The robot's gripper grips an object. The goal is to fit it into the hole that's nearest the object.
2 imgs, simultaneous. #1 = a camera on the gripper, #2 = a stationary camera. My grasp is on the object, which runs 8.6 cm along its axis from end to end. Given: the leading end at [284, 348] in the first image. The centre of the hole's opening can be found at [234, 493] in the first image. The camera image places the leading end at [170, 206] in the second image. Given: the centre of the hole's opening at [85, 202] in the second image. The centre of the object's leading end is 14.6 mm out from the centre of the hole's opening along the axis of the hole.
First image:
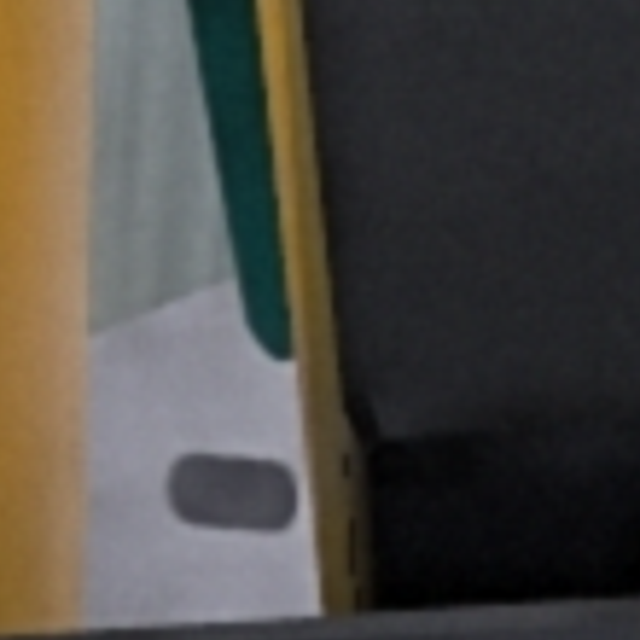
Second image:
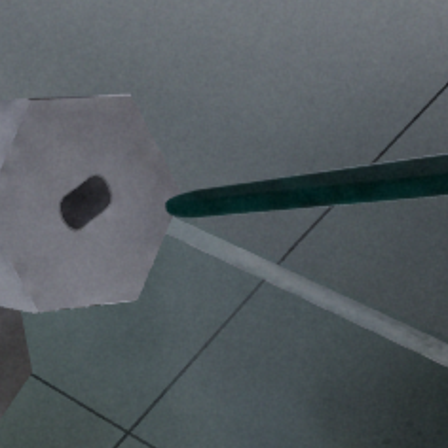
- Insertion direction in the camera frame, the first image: [-0.20, 0.67, 0.72]
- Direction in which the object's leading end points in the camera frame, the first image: [0.07, 0.69, 0.72]

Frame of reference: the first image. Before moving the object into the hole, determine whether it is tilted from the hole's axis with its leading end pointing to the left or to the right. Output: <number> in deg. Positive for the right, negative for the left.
14.9
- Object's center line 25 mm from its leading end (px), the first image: [246, 42]
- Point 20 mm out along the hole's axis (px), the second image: [205, 209]
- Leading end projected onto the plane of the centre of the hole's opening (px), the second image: [86, 202]
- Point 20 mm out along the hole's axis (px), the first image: [309, 291]
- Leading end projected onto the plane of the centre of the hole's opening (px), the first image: [231, 491]
